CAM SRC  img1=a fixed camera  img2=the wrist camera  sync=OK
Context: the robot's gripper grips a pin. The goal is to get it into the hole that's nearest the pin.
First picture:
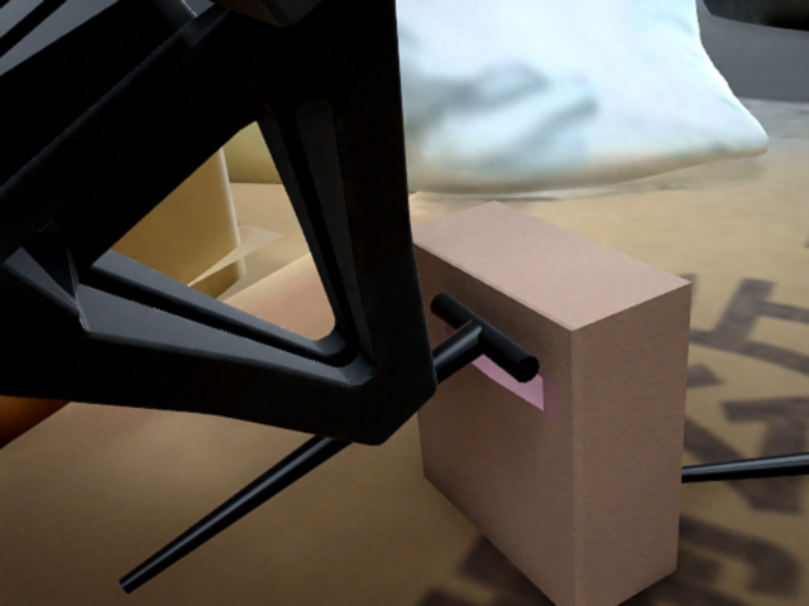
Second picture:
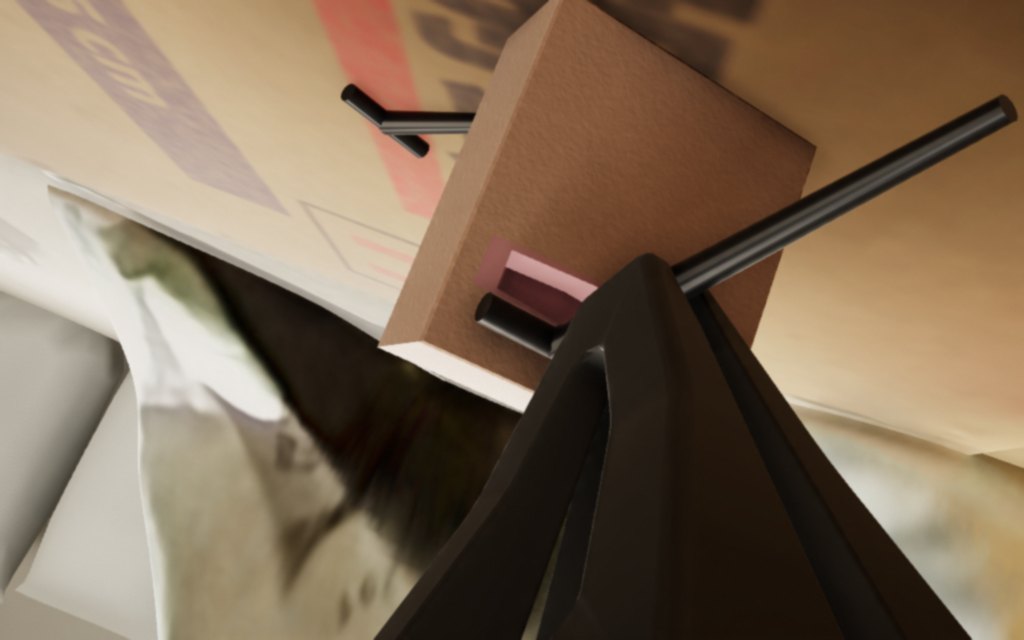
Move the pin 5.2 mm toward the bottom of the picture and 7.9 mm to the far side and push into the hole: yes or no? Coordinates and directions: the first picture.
No. Tilt the pin's back end 14° toward the top of the picture and 14° to the near side, pivoting on its leading end. Then make that move, and slide it straight in.
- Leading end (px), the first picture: [491, 326]
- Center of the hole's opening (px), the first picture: [490, 359]
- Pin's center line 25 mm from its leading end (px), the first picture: [373, 410]
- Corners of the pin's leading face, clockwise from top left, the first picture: [447, 288], [534, 351], [542, 370], [455, 306]
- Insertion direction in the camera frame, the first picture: [0.86, -0.30, 0.41]
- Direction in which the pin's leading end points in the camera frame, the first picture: [0.81, -0.55, 0.20]
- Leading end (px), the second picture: [551, 350]
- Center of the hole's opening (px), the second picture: [585, 309]
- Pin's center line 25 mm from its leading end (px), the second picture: [659, 293]
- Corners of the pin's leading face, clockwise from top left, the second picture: [478, 300], [624, 374], [620, 398], [471, 324]
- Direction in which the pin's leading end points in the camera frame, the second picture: [-0.53, 0.33, 0.78]
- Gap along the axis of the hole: 1.7 mm
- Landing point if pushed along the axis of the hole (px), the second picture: [547, 351]
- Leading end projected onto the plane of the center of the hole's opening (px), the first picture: [499, 323]
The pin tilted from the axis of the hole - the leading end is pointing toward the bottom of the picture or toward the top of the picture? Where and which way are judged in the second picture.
Down
